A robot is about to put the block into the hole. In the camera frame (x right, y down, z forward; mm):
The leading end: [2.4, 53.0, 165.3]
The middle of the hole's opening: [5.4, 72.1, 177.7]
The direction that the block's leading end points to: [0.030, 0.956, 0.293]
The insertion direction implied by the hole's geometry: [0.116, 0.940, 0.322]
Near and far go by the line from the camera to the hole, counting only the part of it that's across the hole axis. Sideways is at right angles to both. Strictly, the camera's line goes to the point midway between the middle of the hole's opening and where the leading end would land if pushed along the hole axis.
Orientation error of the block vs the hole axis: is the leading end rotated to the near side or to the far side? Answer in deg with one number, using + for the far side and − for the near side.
-2
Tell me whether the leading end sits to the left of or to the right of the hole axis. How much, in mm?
0.8 mm left
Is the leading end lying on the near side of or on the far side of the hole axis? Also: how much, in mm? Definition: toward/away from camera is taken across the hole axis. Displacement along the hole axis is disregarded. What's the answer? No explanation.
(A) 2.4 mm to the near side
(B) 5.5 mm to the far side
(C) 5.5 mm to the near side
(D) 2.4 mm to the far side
C
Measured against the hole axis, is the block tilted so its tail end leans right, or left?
Right
